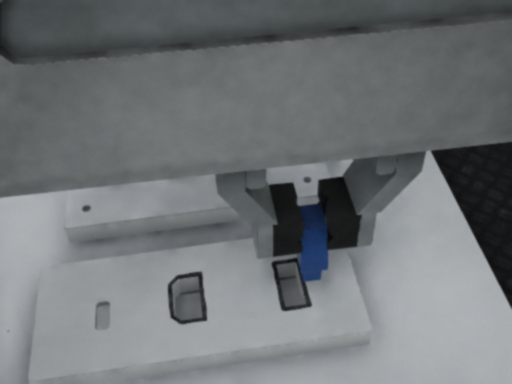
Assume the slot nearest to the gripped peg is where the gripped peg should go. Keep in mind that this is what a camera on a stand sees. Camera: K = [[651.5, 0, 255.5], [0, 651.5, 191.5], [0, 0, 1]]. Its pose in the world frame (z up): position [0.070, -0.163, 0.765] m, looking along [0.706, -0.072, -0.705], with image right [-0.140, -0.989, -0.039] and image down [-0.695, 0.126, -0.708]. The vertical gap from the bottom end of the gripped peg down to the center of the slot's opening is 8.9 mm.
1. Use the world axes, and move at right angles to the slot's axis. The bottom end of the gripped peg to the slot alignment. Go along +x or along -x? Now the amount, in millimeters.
3.2 mm -x

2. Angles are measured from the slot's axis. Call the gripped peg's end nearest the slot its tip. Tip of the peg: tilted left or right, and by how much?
Left by 2°

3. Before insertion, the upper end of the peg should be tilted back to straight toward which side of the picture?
Left

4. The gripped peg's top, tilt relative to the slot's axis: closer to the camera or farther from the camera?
Closer

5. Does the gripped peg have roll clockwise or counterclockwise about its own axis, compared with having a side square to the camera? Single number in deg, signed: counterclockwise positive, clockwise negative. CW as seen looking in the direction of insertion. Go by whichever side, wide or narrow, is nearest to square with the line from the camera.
16

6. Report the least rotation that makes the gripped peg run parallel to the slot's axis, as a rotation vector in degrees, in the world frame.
[-1, 9, 0]

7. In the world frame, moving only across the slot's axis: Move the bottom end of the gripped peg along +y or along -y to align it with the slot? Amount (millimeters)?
6.2 mm +y

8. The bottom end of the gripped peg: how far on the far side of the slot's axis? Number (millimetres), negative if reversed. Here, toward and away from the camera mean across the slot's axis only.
4.4

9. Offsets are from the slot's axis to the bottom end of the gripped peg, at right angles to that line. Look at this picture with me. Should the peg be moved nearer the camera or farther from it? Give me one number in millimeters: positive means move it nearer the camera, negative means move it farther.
+4.4 mm

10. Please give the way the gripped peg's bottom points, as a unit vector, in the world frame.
[0.15, 0.01, -0.99]

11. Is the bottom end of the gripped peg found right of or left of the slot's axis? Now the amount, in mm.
5.4 mm right

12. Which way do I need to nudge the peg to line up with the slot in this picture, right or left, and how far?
Left, 5.4 mm
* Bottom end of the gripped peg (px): [306, 258]
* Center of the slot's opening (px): [290, 283]
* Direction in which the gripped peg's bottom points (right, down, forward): [0.01, 0.60, 0.80]
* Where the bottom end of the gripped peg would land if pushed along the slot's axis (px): [306, 274]
